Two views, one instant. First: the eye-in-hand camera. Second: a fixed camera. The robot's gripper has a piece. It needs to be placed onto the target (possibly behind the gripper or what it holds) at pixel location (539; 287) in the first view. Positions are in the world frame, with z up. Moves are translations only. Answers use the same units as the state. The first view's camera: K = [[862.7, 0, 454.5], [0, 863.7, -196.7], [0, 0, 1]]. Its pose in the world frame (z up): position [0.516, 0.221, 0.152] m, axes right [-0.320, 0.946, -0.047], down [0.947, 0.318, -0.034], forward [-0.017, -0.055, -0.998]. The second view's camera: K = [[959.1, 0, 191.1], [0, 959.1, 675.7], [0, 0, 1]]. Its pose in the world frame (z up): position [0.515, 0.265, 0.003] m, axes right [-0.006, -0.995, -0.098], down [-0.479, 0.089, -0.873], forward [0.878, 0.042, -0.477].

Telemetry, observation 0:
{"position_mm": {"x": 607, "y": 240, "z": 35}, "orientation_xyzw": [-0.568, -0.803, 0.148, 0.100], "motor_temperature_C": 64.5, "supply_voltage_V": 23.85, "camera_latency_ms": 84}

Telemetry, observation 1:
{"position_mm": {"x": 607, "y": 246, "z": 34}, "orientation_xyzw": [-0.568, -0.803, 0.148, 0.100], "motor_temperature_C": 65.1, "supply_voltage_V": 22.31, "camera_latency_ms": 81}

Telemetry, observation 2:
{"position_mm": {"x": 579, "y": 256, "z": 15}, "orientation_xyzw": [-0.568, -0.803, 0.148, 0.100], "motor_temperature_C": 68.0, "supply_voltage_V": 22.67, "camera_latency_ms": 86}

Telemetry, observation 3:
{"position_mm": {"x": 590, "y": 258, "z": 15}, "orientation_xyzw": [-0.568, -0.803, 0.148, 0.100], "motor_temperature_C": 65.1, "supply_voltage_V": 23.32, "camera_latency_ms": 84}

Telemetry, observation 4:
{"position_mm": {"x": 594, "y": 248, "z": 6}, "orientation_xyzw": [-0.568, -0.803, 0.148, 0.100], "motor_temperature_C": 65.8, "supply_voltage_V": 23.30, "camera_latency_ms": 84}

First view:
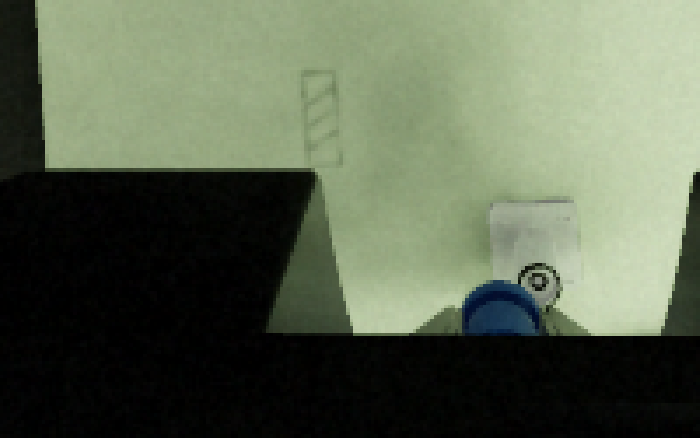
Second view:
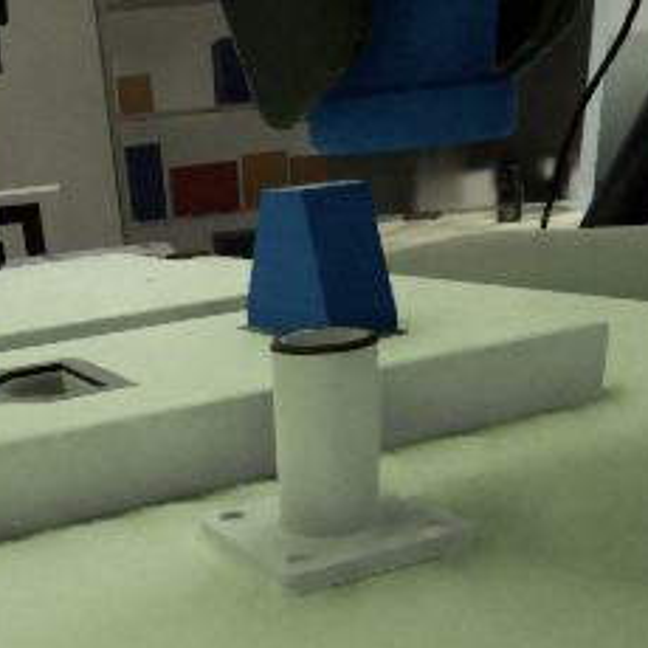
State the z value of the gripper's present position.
6 mm
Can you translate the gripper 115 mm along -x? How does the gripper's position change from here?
{"x": -115, "y": 0, "z": 0}
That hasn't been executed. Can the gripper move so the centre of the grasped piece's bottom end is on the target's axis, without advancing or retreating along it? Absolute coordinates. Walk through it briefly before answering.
Now at {"x": 594, "y": 248, "z": 6}
Move by {"x": -2, "y": 7, "z": 0}
x: 594 - 2 = 592
y: 248 + 7 = 255
z: 6 + 0 = 6
Answer: {"x": 592, "y": 255, "z": 6}
